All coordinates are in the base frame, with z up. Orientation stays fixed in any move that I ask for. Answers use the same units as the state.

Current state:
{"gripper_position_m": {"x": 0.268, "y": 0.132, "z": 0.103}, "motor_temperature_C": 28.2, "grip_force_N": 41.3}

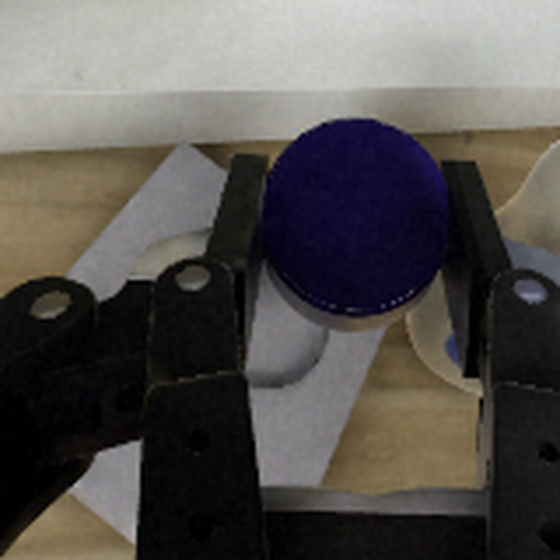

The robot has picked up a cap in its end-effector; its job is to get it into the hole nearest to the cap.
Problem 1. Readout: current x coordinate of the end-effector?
0.268
